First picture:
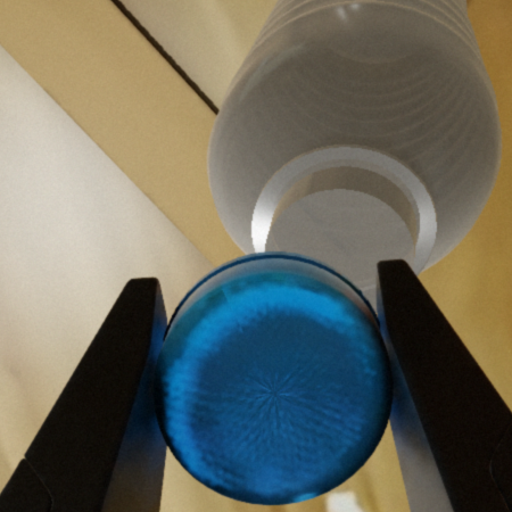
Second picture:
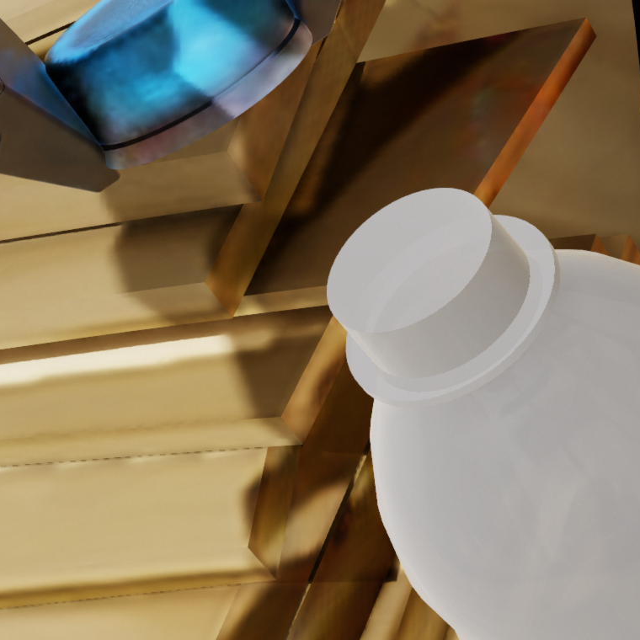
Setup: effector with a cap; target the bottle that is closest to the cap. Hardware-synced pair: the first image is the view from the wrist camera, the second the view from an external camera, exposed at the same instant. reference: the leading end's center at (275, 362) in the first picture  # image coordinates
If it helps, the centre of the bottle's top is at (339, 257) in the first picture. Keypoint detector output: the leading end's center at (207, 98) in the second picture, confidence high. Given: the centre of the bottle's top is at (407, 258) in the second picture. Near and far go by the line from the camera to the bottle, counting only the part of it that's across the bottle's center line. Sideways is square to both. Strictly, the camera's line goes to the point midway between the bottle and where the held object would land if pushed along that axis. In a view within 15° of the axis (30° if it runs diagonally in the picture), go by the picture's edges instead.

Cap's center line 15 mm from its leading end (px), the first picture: (275, 391)
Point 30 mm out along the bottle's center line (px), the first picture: (336, 349)
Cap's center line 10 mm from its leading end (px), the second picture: (167, 35)
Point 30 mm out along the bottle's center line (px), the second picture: (301, 116)
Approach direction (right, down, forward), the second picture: [0.50, 0.60, 0.62]
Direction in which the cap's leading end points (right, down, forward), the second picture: [0.51, 0.79, 0.34]
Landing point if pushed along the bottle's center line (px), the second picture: (351, 282)
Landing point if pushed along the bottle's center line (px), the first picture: (290, 239)
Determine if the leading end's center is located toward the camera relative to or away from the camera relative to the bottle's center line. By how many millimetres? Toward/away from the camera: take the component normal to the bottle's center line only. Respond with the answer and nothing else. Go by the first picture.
Toward, 2.6 mm
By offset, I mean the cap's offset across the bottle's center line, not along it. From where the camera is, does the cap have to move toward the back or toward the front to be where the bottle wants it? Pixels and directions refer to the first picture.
back
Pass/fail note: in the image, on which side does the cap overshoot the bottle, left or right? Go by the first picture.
Left
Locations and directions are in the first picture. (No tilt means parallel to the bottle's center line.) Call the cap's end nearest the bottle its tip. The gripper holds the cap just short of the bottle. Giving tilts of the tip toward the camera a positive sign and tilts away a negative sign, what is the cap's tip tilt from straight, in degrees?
-19°
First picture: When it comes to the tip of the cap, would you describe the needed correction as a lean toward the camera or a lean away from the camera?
Toward
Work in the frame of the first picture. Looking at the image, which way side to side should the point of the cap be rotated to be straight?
Right
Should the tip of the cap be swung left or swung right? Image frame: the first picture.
It should be swung right.
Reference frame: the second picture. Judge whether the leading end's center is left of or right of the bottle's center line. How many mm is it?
Left, 8.4 mm
